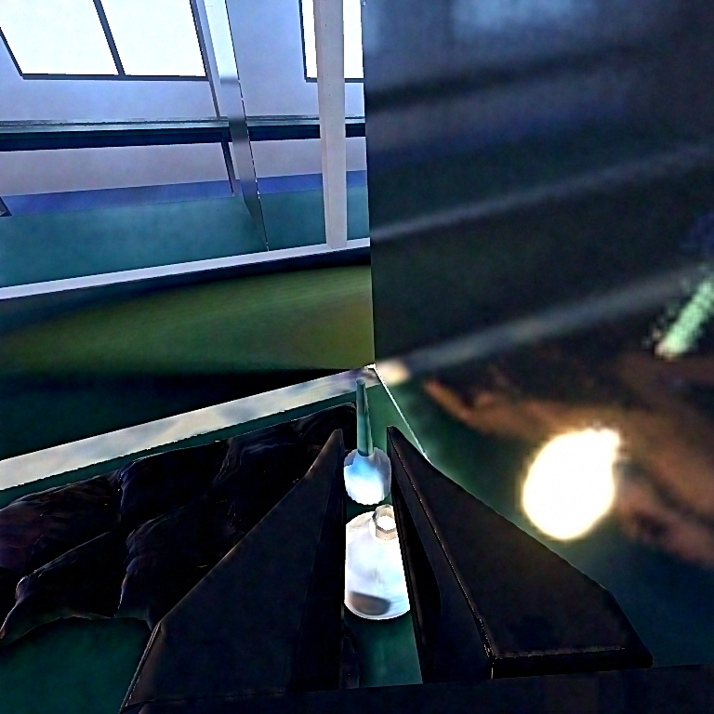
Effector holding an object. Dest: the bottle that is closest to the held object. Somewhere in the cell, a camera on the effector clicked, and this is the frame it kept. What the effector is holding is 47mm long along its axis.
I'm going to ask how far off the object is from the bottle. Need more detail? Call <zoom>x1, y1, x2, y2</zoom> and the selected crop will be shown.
<zoom>270, 390, 460, 580</zoom>
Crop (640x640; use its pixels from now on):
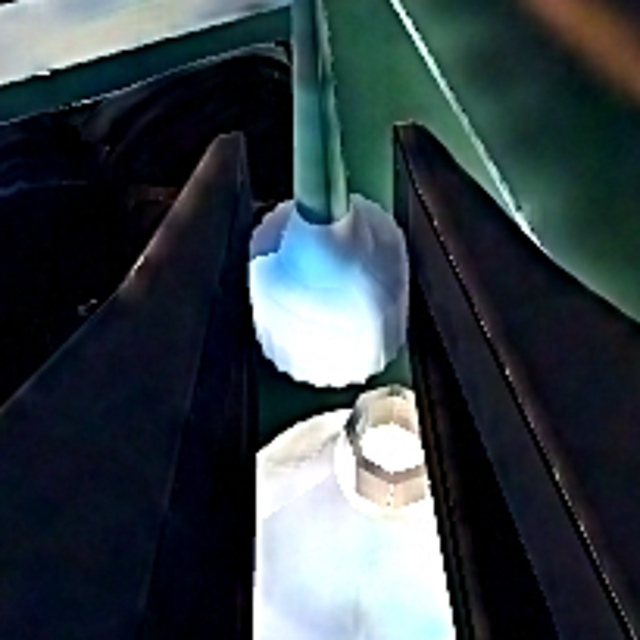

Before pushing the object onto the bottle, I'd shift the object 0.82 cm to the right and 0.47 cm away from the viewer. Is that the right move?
No. Tilt the object's top 4° to the right, pivoting on its lower end. Then make that move, and slide it straight on.

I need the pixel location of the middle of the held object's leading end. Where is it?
[331, 312]

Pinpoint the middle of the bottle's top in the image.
[394, 432]

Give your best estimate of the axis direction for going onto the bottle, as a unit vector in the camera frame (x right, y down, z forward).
[0.00, 0.77, 0.63]

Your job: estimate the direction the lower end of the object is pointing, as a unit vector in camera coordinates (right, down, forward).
[0.06, 0.79, 0.61]

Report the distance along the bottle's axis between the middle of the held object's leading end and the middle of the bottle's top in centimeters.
3.44 cm

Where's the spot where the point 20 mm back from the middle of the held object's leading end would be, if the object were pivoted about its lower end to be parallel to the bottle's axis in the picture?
[336, 195]

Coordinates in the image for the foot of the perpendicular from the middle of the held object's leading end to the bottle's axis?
[414, 280]

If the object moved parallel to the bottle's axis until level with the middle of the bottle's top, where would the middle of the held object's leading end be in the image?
[324, 462]

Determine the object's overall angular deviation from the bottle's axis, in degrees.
4
